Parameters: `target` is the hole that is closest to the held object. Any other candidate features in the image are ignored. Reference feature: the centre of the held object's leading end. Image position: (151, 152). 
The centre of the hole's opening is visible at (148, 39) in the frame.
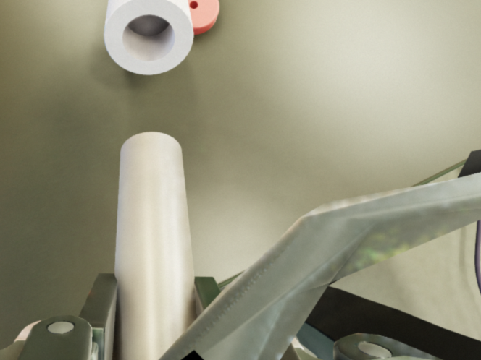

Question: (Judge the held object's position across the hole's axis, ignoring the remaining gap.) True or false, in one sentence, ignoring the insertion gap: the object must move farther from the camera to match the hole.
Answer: False, it must not move farther from the camera.
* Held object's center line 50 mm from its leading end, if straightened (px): (153, 274)
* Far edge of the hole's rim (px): (149, 61)
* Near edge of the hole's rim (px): (148, 14)
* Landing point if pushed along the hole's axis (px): (148, 53)
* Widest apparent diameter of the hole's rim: 53 px
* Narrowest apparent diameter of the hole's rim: 46 px
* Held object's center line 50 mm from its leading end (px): (154, 276)
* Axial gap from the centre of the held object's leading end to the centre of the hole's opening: 71.0 mm
